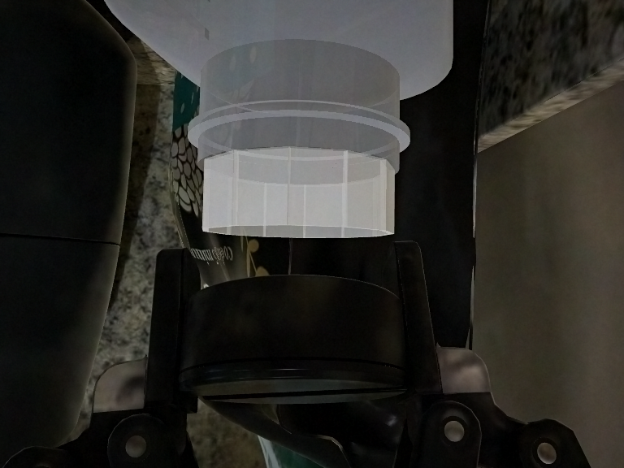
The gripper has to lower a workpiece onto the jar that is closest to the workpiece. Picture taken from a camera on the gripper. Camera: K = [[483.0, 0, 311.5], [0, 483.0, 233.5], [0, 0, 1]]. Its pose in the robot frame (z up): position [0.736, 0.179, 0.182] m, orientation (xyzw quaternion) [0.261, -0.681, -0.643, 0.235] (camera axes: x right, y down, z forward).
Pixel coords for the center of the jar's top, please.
(297, 232)

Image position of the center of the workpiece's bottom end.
(294, 308)

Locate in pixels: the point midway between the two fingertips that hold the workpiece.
(290, 247)

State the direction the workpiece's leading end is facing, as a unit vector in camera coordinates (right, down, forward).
[-0.01, -0.91, 0.41]

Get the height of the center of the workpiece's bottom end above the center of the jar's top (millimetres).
18.9

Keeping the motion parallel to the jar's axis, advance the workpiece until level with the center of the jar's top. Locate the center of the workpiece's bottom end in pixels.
(296, 233)

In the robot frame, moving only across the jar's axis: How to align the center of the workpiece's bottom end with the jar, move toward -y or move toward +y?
-y

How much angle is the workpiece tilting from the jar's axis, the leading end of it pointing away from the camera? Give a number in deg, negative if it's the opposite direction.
21

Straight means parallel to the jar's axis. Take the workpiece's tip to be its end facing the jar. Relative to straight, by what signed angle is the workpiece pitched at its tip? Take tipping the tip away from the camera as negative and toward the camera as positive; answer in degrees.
-21°

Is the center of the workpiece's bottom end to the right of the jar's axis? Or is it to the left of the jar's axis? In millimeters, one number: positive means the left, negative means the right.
0.4

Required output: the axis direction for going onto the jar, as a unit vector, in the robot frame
[0.00, 0.00, -1.00]

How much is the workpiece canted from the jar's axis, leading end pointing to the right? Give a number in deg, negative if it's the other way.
-1

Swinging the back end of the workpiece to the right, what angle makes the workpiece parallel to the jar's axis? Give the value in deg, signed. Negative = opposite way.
-1

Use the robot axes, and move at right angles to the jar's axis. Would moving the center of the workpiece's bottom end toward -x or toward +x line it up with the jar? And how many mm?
1.7 mm +x

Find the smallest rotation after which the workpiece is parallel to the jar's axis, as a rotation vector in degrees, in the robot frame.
[-17, -12, 0]

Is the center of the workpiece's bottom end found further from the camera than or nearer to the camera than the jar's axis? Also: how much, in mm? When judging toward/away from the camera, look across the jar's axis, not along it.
Can't tell exactly from this view: somewhere between 2.0 mm nearer and 14.0 mm further. I'd look again from closer, or from another side.
